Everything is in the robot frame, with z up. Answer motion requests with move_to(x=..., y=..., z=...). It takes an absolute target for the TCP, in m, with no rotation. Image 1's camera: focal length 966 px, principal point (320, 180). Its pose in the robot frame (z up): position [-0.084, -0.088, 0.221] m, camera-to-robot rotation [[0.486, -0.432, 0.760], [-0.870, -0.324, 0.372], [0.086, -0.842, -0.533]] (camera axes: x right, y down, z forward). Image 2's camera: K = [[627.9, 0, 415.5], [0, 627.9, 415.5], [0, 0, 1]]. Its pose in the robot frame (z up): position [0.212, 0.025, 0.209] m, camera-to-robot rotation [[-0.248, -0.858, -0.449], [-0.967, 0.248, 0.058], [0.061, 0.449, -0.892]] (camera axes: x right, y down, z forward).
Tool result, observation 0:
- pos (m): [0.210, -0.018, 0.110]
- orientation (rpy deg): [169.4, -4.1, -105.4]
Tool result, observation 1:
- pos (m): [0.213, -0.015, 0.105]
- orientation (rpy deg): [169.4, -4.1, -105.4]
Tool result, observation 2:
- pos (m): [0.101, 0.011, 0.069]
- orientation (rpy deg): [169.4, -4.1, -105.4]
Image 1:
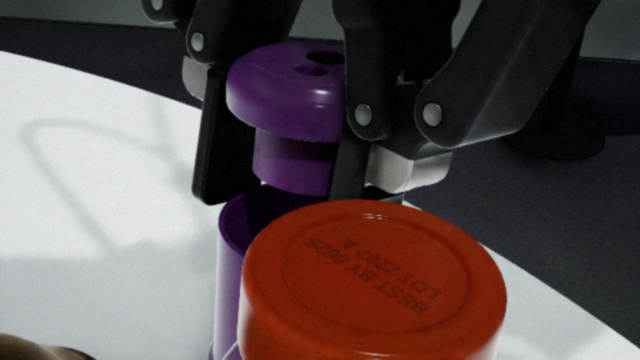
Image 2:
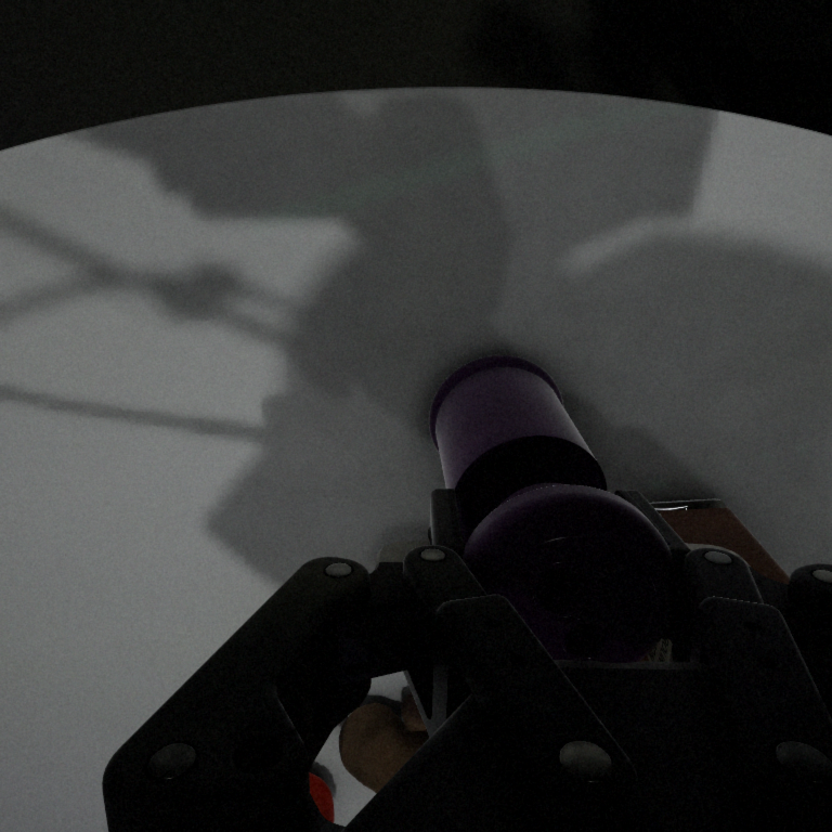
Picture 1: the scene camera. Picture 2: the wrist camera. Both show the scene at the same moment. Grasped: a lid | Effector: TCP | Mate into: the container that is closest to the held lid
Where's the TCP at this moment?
[0.101, 0.011, 0.069]
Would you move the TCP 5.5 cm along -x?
move_to(x=0.046, y=0.011, z=0.069)
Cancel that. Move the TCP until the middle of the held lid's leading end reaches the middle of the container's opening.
move_to(x=0.099, y=0.012, z=0.053)
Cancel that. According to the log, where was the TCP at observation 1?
[0.213, -0.015, 0.105]
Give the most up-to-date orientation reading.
[169.4, -4.1, -105.4]
